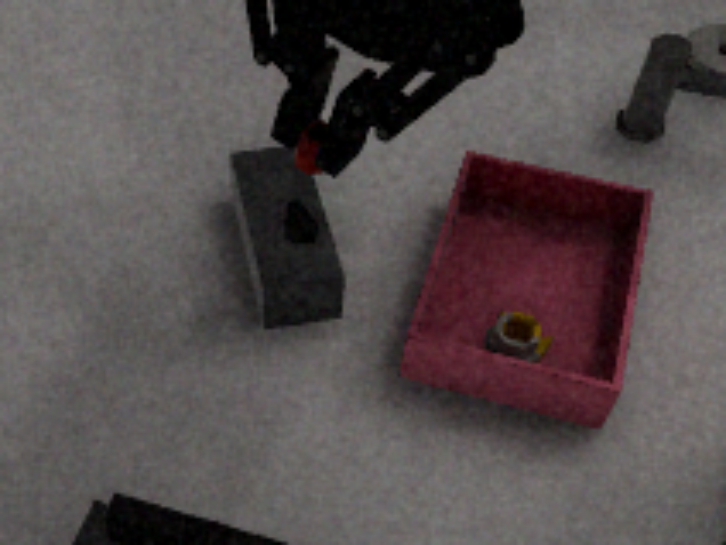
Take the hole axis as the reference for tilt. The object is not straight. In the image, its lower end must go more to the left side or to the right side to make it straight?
right
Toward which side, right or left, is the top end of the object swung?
right
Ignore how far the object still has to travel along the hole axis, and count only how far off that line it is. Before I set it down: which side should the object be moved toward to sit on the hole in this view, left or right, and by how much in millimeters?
Left, 2.5 millimeters
